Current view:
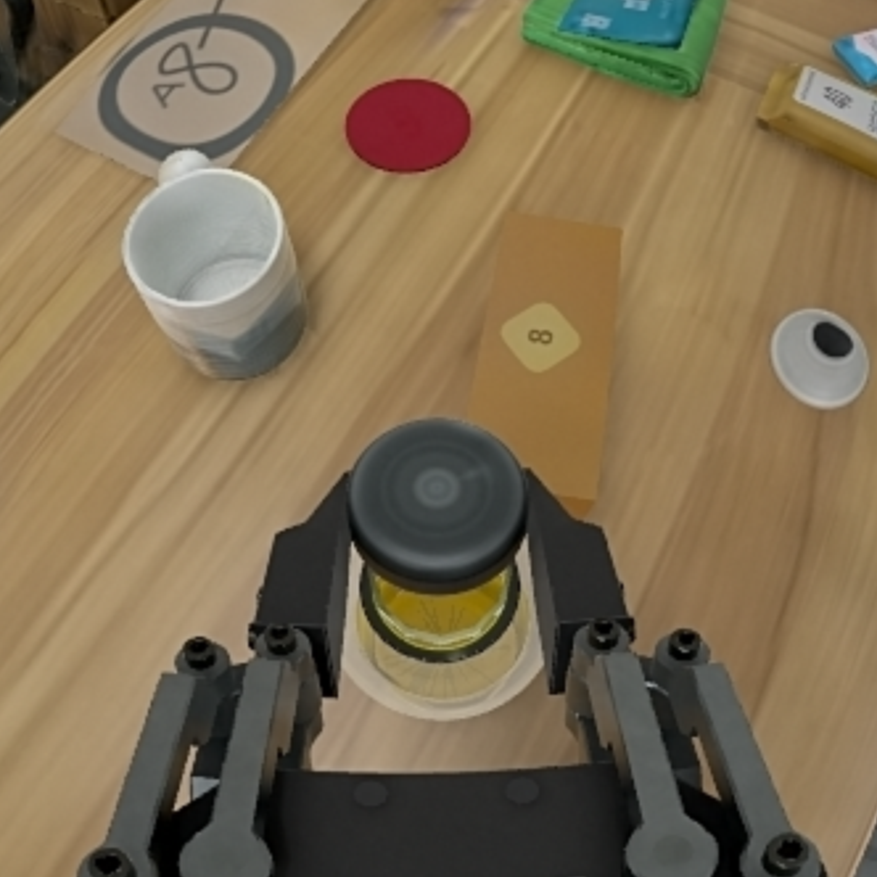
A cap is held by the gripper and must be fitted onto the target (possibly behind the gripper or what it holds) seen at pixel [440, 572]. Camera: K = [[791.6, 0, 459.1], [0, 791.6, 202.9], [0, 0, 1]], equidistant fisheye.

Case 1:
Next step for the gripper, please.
Swing the cap's top 11.4 degrees toward the bottom of the picture, pivoting on its bottom. Shift the cap 10.2 mm toward the bottom of the picture. Then push it straight on.
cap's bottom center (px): (437, 514)
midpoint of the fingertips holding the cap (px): (437, 477)
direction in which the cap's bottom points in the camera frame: [-0.01, 0.75, 0.66]
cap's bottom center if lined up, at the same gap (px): (439, 557)
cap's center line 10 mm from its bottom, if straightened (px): (437, 503)
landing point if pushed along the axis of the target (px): (438, 533)
